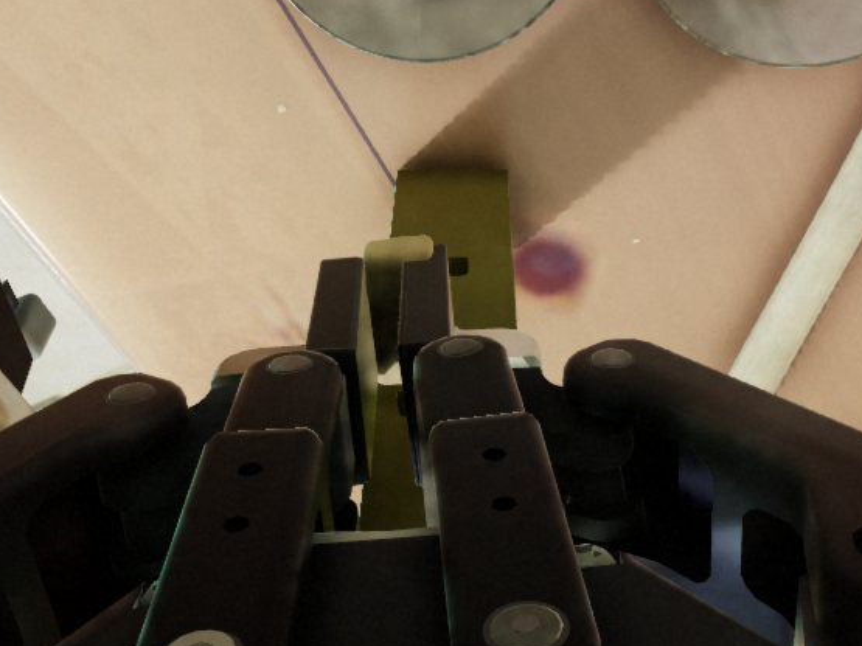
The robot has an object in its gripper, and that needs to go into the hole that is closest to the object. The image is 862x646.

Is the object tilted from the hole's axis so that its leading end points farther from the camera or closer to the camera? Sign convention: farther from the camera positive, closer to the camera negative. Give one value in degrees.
1

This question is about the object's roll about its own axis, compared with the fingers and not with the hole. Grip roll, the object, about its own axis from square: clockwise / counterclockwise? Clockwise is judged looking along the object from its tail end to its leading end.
Clockwise

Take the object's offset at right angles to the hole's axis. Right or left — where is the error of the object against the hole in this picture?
Left

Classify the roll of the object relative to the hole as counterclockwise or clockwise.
Clockwise

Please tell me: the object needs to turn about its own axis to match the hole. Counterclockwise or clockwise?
Counterclockwise

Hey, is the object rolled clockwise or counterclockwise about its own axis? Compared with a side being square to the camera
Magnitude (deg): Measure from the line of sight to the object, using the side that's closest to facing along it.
Clockwise, 10°
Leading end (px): (406,380)
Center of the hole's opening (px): (432,404)
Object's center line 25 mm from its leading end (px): (396,254)
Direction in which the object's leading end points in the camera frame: [-0.01, 0.81, 0.59]
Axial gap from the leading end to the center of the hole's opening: 5.3 mm
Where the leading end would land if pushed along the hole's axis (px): (407,405)
